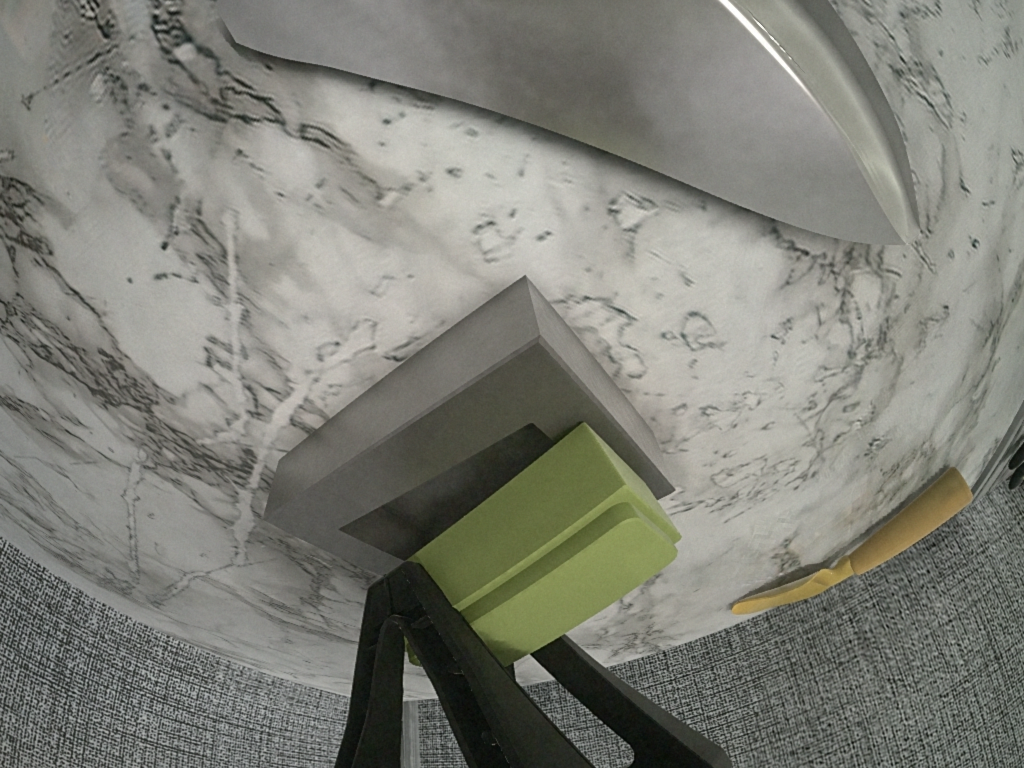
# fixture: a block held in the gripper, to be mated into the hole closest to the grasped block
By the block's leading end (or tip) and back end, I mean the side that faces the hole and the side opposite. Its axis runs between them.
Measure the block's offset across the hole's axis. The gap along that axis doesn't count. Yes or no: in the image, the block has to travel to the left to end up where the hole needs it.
Yes
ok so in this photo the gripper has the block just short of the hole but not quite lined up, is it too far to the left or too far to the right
too far to the right
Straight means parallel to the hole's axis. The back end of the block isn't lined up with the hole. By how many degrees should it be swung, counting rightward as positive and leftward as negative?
-11°
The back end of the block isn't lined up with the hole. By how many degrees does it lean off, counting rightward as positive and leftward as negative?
+11°
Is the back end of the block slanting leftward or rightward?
It slants rightward.
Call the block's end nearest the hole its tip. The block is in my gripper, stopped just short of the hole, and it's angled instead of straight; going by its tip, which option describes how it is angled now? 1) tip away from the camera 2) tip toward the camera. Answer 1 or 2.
1
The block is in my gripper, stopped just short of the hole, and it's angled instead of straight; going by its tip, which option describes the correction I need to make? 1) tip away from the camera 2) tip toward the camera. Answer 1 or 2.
2
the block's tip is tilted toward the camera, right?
no
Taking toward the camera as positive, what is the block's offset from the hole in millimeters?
1.2 mm
